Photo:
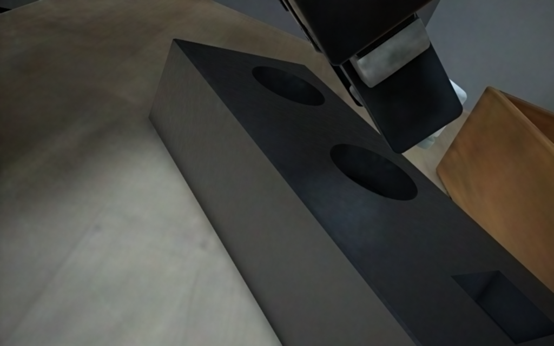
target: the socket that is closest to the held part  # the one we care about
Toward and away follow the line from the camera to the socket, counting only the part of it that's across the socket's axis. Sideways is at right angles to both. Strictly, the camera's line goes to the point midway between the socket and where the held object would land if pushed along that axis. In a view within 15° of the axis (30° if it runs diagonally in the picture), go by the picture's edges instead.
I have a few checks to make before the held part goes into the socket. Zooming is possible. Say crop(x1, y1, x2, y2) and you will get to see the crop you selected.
crop(280, 0, 510, 230)
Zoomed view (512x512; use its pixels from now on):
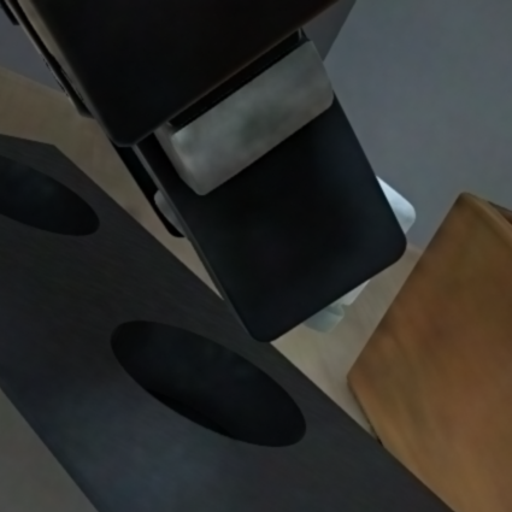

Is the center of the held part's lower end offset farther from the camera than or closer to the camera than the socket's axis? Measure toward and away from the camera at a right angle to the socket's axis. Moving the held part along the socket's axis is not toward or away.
closer

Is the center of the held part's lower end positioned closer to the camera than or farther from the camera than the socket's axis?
closer

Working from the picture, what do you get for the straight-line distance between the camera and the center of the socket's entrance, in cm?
17.9 cm

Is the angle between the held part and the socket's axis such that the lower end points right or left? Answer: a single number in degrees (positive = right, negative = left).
-10

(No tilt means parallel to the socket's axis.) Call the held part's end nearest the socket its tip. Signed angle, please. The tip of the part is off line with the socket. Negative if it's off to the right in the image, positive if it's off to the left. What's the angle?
10°

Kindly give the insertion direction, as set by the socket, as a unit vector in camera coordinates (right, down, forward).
[-0.38, 0.81, 0.45]

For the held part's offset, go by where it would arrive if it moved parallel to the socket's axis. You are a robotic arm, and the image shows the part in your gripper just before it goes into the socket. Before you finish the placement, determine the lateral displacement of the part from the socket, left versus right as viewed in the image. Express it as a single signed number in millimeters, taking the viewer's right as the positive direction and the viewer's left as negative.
-3.9 mm

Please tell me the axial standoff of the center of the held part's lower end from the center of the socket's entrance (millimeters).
18.6

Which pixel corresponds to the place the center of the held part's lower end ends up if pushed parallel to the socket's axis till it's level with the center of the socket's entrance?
[180, 374]

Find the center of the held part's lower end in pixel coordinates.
[241, 263]

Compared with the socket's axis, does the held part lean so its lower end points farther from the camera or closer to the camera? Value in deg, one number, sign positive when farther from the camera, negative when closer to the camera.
-9

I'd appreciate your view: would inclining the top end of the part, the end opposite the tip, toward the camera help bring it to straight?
Yes

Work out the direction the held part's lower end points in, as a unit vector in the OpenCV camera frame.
[-0.57, 0.75, 0.33]

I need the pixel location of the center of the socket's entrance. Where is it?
[208, 380]

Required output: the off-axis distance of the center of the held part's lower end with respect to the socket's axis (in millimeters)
5.0
